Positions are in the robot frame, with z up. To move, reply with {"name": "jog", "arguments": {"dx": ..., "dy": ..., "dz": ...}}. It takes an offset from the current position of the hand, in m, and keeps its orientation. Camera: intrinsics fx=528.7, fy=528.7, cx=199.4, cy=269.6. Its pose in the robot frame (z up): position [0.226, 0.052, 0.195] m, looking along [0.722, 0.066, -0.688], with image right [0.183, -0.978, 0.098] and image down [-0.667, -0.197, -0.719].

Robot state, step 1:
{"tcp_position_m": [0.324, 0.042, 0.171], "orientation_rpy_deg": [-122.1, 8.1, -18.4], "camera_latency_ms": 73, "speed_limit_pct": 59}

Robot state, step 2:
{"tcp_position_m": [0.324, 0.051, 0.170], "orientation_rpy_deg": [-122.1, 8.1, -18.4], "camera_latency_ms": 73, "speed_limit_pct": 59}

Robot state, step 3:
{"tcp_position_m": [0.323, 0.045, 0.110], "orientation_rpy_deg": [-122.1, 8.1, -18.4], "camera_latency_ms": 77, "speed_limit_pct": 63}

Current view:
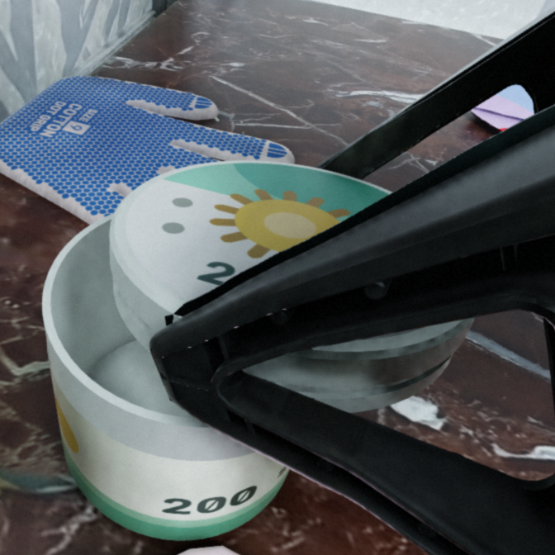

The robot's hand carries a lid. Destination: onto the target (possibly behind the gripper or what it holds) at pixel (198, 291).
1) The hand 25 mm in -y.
{"name": "jog", "arguments": {"dx": 0.000, "dy": -0.025, "dz": 0.000}}
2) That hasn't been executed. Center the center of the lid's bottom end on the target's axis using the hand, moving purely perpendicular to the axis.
{"name": "jog", "arguments": {"dx": 0.000, "dy": 0.020, "dz": 0.000}}
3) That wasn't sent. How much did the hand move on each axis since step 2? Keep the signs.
[-0.001, -0.006, -0.060]
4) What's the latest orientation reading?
[-122.1, 8.1, -18.4]
